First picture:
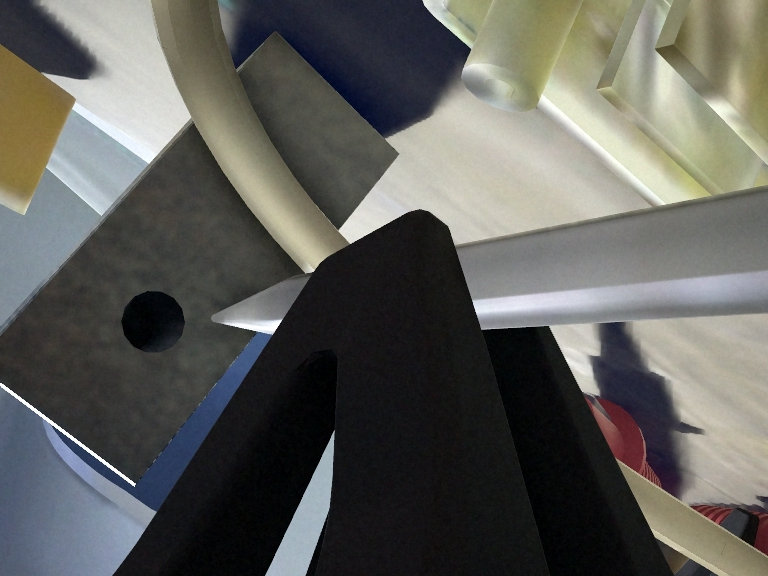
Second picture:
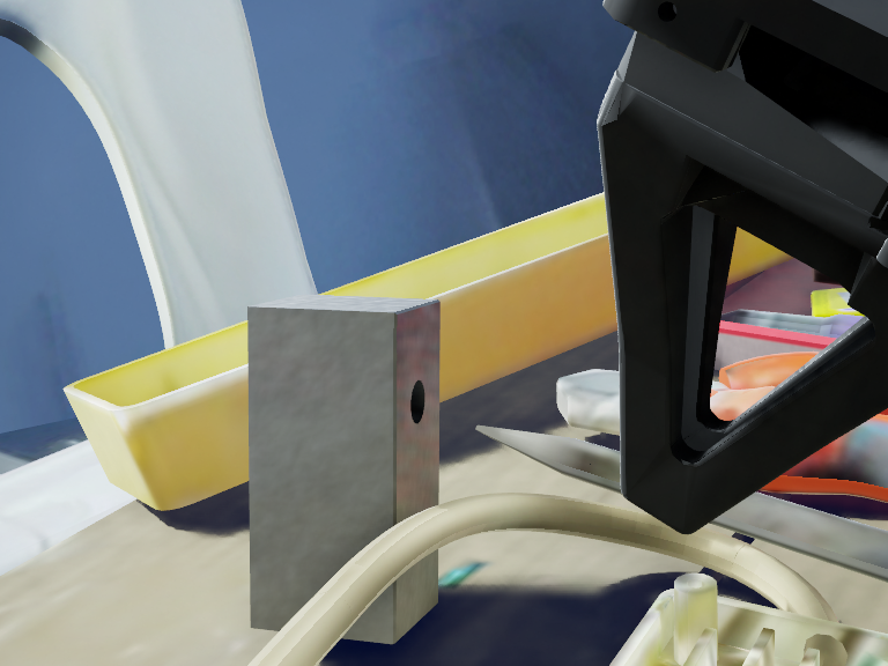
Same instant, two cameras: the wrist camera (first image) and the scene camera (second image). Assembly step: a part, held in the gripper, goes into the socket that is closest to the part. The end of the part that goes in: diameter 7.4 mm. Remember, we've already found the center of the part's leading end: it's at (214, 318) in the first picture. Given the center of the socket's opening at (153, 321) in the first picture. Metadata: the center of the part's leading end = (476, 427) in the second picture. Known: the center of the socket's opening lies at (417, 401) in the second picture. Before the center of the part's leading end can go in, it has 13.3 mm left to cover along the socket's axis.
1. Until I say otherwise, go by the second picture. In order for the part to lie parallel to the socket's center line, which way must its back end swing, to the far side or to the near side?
far side
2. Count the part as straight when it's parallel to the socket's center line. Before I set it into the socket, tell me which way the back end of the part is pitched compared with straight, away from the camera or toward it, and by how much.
Toward the camera by 7.4°
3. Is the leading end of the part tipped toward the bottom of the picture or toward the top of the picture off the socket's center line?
up
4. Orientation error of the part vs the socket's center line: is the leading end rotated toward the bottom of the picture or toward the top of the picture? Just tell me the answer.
up
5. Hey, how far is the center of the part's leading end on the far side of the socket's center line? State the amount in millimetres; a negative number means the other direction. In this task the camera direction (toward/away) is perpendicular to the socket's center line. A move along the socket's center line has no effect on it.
-3.2
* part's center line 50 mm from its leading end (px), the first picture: (495, 283)
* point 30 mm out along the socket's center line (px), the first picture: (204, 317)
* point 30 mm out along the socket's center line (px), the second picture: (566, 411)
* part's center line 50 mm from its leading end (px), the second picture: (724, 505)
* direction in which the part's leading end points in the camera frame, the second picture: [-0.87, -0.25, 0.42]
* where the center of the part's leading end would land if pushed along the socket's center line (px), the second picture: (411, 423)
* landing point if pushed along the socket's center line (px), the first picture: (191, 320)
